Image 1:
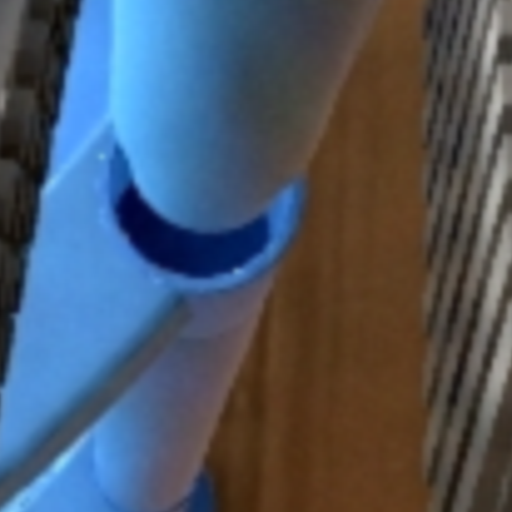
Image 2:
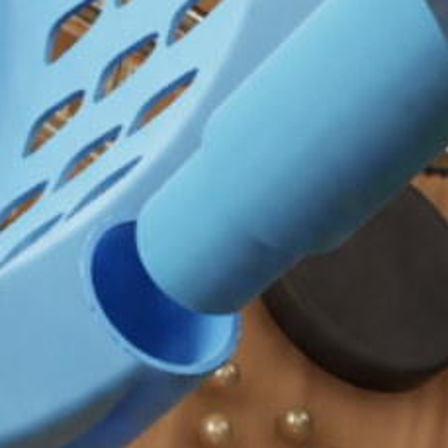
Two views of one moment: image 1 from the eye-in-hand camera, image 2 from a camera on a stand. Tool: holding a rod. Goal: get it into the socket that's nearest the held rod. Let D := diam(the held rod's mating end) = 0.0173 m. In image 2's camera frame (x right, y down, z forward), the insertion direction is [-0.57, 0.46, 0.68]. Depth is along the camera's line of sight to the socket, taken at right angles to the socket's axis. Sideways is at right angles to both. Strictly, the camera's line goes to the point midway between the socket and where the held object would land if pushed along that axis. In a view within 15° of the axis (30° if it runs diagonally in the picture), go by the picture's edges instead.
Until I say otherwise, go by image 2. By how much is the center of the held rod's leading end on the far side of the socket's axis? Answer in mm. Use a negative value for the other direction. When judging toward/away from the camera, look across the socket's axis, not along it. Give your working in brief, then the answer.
Image 2: leading end at (195, 255), socket at (162, 292)
Image 1: leading end at (209, 150), socket at (200, 183)
Let g be the gap along the axis, d the offset away from image 2's camera, and s the offset downward in image 2
s ≈ -0.5 mm
In image 2 it looks 5.9 mm out along the axis: 0.71 g + 0.7 d = 5.9
In image 1 it looks 3.5 mm out along the axis: 0.24 g + 0.89 d - 0.39 s = 3.5
Solving: g = 6.3 mm, d = 2.0 mm
Answer: +2.0
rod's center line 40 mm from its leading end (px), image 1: (232, 31)
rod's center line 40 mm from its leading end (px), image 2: (383, 77)
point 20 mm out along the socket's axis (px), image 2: (251, 209)
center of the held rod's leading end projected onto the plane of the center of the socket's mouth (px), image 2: (167, 281)
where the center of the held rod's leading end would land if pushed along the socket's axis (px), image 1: (206, 165)
